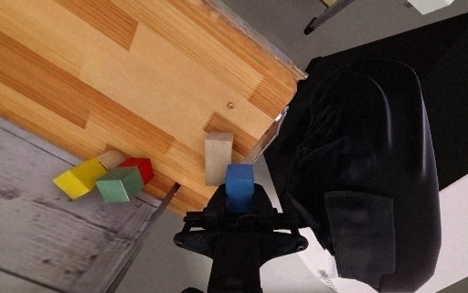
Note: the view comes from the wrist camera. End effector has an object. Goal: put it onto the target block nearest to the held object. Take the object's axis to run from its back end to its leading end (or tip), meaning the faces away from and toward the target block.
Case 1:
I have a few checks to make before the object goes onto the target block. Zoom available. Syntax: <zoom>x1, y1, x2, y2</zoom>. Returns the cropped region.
<zoom>170, 130, 310, 270</zoom>
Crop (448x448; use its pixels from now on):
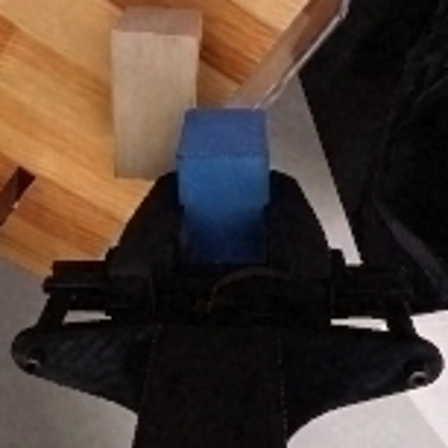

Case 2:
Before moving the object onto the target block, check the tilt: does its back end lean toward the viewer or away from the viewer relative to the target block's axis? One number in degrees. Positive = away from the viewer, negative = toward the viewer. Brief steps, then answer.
Leading end at (228, 178)
20 mm back along its center line: (226, 215)
If it were straight, that would be at (227, 215)
The difference has a component of 0.3 px toward the viewer
At about 2.34 px/mm, that's 0.3 / 2.34 = 0.1 mm
Its back end leans asin(0.1 / 20) = 0° that way
Answer: 0

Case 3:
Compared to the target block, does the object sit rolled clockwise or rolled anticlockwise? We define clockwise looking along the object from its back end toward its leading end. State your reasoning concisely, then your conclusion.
Across its leading end, its midline runs from (190, 178) to (266, 179)
Matched to the target block, that would run from (190, 175) to (266, 182)
So it's rolled about 6° anticlockwise
Answer: anticlockwise

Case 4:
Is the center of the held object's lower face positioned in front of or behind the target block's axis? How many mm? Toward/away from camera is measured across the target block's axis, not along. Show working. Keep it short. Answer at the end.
Leading end at (228, 178), target block at (152, 112)
Gap along the axis ≈ 0.8 mm
Pushed straight on, it lands at (228, 177)
Its miss has a component of 52.4 px away from the viewer
Scale that way ≈ 2.28 px/mm
Offset = 52.4 / 2.28 = 23.0 mm
Answer: behind, 23.0 mm
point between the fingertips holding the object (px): (227, 197)
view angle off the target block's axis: 31°
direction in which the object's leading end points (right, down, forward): [0.07, -0.38, 0.92]
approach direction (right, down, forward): [0.06, -0.39, 0.92]
